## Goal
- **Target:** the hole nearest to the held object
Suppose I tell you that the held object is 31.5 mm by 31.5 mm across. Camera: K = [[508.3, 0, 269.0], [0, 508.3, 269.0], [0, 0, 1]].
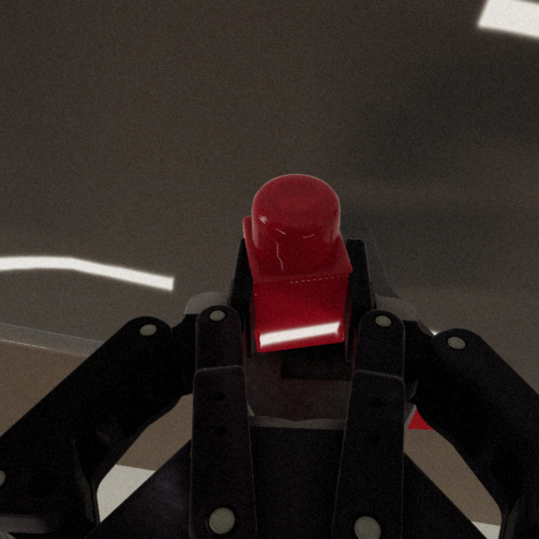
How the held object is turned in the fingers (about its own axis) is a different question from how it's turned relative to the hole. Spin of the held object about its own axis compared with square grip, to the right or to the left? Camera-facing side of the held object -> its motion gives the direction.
Right
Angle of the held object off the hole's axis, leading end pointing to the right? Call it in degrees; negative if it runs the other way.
0.3
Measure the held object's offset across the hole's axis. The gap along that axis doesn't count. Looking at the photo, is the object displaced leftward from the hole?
Yes
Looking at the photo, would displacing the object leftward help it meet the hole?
No
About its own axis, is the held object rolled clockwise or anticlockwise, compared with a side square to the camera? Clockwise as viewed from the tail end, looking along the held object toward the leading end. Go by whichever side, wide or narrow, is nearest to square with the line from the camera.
Anticlockwise
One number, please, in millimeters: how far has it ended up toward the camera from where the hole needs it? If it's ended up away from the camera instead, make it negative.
-1.4 mm
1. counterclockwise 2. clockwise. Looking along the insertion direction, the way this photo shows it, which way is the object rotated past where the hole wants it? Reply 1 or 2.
1
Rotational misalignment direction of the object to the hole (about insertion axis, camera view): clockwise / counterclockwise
counterclockwise
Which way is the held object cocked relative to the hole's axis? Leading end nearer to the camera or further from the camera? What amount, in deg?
0.0 degrees
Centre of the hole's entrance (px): (326, 340)
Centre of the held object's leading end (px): (294, 312)
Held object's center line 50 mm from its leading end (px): (295, 212)
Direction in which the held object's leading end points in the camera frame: [0.02, 0.67, 0.74]
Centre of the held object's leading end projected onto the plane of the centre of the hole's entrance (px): (293, 335)
